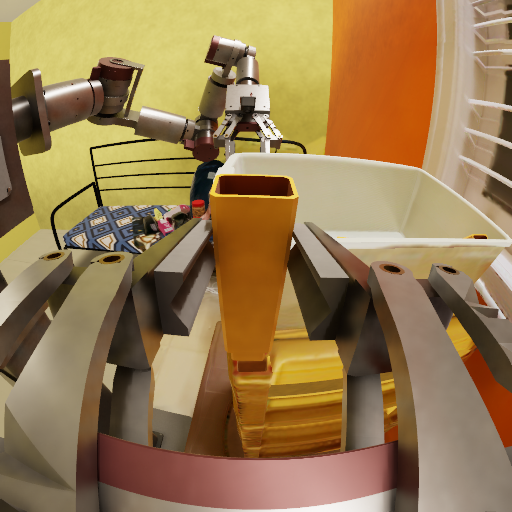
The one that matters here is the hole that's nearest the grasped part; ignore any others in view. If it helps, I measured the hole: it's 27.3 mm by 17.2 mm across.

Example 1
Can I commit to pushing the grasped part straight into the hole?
No. Swing the grasped part's back end 7° farther from the camera, pivoting on its bottom. Move the grasped part 4 mm right and 7 mm farther from the camera. Then slide it straight in.
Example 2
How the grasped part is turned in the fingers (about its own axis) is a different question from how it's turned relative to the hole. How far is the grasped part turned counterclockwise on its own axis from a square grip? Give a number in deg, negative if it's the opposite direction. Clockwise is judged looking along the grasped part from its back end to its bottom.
1
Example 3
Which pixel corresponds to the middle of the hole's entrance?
(252, 364)
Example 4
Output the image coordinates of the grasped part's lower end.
(247, 351)
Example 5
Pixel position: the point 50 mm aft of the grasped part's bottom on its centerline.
(249, 317)
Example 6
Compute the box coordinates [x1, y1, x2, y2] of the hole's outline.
[237, 355, 267, 372]
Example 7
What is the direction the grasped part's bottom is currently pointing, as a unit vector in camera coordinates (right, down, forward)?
[-0.04, 0.75, 0.66]
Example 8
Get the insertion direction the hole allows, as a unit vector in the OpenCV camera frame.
[-0.02, 0.83, 0.56]
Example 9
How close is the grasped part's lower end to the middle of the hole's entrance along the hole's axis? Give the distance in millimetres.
30 mm
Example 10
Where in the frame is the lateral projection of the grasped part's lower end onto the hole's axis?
(252, 345)
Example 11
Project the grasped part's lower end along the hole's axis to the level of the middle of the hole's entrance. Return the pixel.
(248, 370)
